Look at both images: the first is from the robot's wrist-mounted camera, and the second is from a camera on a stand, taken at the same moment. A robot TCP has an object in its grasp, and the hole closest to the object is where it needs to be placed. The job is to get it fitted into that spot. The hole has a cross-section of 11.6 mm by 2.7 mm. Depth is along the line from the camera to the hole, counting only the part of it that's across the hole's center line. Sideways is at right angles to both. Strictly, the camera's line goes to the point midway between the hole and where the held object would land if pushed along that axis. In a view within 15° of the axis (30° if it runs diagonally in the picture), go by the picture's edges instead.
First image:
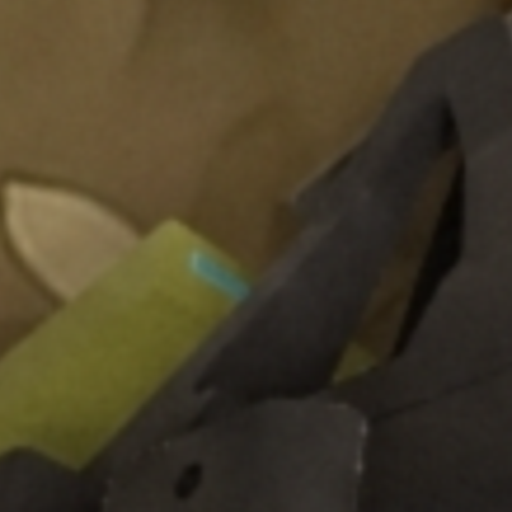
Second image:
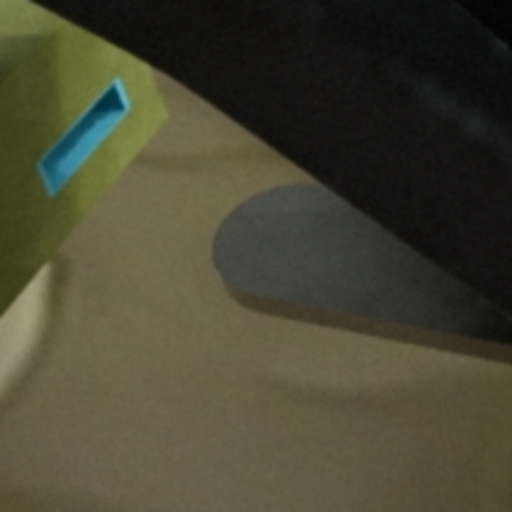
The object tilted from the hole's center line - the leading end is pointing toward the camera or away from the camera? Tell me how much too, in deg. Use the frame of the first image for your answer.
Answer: toward, 7°
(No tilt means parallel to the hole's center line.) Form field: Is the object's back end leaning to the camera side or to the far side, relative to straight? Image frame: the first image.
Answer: The back end leans 7° to the far side.
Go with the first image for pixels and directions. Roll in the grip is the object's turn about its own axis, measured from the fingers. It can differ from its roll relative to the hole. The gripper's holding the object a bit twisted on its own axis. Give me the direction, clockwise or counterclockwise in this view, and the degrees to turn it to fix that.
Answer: Clockwise, 5°
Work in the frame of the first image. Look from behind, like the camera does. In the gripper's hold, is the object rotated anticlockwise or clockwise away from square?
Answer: It's rotated anticlockwise by 5 degrees.
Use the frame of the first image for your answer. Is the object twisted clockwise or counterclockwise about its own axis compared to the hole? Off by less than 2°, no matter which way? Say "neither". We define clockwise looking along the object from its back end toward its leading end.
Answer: counterclockwise
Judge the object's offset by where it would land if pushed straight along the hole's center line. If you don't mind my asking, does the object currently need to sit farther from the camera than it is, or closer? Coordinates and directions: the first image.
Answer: closer
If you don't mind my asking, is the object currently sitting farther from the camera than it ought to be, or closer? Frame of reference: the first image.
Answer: farther
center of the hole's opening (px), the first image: (228,282)
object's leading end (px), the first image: (302,221)
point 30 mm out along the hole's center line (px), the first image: (376,166)
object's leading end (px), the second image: (222,236)
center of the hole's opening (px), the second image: (85,134)
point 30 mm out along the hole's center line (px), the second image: (475,117)
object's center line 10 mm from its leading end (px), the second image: (355,257)
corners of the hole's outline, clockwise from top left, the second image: (114,82), (125,110), (54,191), (41,161)
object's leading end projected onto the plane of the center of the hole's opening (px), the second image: (94,233)
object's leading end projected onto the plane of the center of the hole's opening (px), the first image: (250,262)
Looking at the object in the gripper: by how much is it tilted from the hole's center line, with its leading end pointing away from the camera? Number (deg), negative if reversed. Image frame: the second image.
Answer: -1
